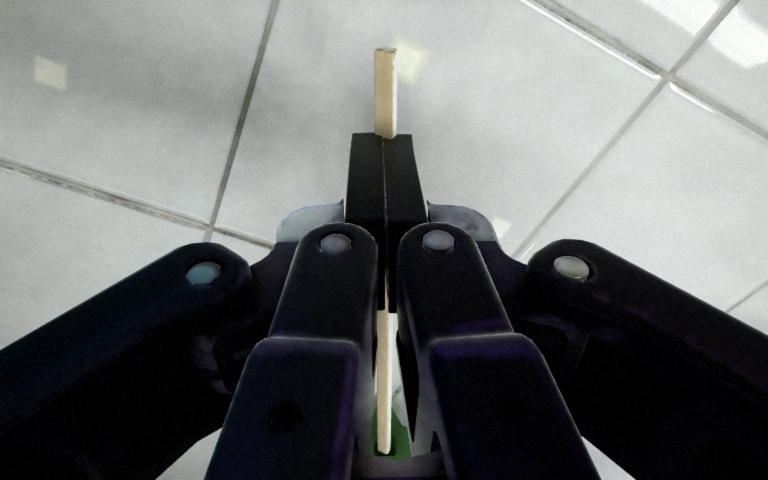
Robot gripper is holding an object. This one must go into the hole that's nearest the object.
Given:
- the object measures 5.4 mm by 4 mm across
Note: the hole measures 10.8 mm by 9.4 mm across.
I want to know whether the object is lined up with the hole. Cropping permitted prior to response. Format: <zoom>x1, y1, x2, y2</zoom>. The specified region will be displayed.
<zoom>320, 380, 420, 480</zoom>
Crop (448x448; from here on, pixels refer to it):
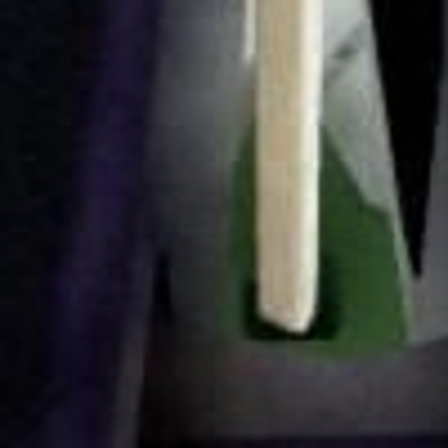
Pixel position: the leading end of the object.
(287, 307)
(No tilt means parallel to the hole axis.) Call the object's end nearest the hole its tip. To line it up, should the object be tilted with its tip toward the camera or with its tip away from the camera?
Tilt it 2° with its tip toward the camera.
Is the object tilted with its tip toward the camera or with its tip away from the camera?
It's tilted 2° with its tip away from the camera.
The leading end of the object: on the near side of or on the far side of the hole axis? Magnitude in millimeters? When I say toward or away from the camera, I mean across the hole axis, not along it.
3.0 mm to the near side
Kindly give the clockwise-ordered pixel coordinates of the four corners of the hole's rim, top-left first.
(240, 256), (340, 251), (346, 339), (242, 343)
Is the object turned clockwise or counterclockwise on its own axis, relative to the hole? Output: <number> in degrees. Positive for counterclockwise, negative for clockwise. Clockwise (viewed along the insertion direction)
-26
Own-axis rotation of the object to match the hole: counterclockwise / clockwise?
counterclockwise
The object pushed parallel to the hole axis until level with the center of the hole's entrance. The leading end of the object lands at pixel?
(287, 325)
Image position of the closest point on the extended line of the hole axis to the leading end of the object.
(292, 279)
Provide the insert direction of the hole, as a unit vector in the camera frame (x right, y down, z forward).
[0.00, 0.77, 0.63]
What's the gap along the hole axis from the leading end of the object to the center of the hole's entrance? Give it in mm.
3.9 mm
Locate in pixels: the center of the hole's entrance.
(292, 296)
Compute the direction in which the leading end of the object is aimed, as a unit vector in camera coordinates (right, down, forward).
[0.00, 0.75, 0.66]
